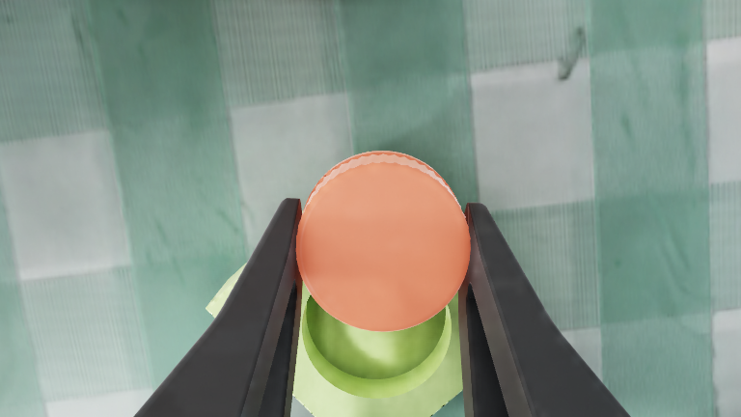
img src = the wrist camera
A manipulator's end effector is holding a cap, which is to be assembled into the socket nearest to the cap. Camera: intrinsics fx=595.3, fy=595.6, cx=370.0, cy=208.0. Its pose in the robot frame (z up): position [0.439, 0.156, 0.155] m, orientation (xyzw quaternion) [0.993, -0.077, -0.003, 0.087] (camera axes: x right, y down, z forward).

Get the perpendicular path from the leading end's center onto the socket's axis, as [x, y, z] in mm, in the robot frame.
[-4.7, -25.2, 0.0]
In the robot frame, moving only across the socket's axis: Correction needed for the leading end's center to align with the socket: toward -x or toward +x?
-x
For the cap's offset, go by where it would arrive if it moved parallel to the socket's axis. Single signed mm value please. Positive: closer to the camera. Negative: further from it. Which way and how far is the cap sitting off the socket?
25.5
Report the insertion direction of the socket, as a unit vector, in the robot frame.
[0.00, 0.00, -1.00]
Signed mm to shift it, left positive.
2.6 mm
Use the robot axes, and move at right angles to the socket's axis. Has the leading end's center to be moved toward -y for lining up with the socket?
yes
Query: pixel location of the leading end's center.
(381, 230)
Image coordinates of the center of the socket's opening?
(376, 328)
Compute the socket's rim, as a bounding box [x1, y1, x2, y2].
[301, 256, 451, 398]
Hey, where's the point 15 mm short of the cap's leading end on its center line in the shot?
(383, 248)
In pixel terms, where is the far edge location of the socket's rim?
(381, 398)
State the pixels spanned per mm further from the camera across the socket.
4.1
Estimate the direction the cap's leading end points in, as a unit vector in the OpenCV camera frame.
[0.00, -0.19, 0.98]
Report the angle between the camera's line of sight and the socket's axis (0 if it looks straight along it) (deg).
21.4°
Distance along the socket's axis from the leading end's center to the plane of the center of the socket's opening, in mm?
10.6 mm
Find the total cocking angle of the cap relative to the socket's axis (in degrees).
1.0°
